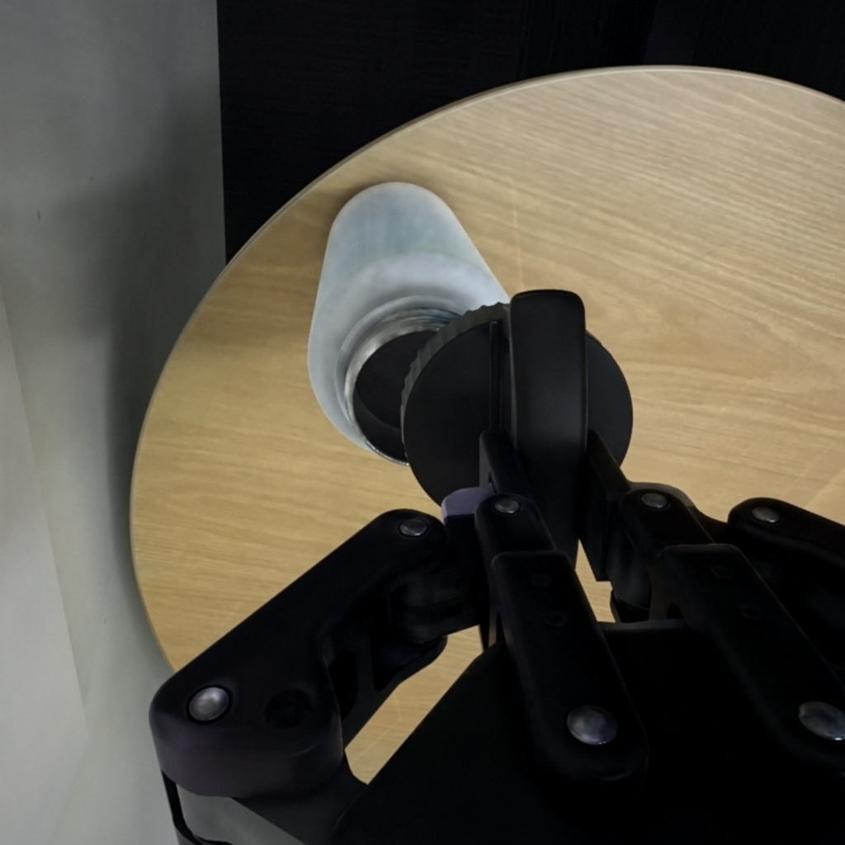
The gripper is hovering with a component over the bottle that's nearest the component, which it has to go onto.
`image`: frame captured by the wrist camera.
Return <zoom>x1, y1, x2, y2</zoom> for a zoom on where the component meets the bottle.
<zoom>310, 140, 740, 570</zoom>
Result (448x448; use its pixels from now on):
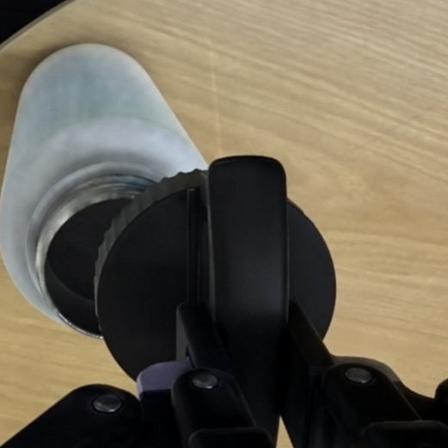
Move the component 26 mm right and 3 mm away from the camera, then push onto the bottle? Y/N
No. That move goes the wrong way. Tilt the component's tail end 7° away from the camera, pivoting on its leading end. Move the component 26 mm left and 3 mm away from the camera. Then guide it straight on.
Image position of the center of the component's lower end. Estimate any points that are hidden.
[205, 278]
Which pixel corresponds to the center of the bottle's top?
[120, 272]
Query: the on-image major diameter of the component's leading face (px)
224 px
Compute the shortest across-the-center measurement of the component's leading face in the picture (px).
207 px
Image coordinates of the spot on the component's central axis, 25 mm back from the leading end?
[219, 307]
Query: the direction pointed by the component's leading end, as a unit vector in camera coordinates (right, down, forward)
[-0.03, -0.35, 0.94]
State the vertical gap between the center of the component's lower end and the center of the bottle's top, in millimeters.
29 mm
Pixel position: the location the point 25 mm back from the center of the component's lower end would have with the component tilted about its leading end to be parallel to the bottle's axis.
[223, 317]
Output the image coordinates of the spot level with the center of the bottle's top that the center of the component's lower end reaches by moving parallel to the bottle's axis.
[189, 241]
